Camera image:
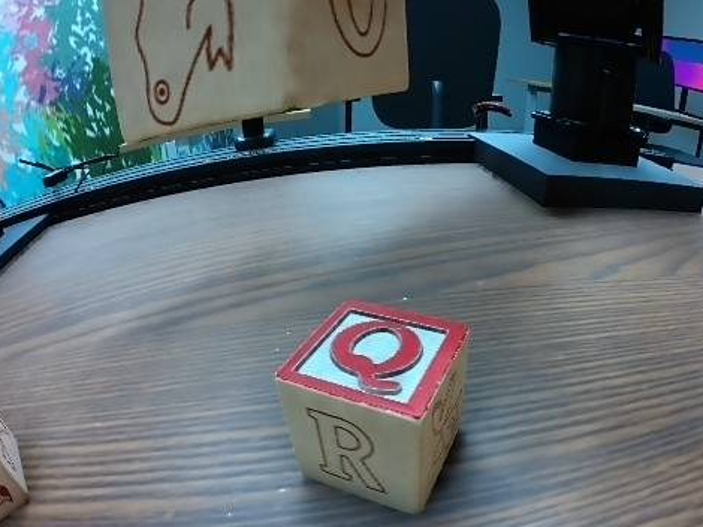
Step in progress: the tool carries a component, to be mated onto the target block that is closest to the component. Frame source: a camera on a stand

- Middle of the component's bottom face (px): (269,108)
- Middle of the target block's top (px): (376,348)
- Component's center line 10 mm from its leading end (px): (261,39)
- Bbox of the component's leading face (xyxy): [120, 90, 412, 148]
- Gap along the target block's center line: 46.3 mm
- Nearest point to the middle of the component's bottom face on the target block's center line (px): (367,97)
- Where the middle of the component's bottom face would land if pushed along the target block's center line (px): (306,372)
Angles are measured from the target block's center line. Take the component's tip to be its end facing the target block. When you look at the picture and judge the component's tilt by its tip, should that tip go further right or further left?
The tip should go further left.
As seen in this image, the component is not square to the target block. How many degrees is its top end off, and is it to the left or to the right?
3.1 degrees, to the left
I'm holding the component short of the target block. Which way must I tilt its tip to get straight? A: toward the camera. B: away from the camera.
B
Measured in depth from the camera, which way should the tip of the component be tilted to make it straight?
Away from the camera
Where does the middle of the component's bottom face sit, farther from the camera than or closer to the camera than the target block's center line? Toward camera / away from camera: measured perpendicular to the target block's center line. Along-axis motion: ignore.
Closer
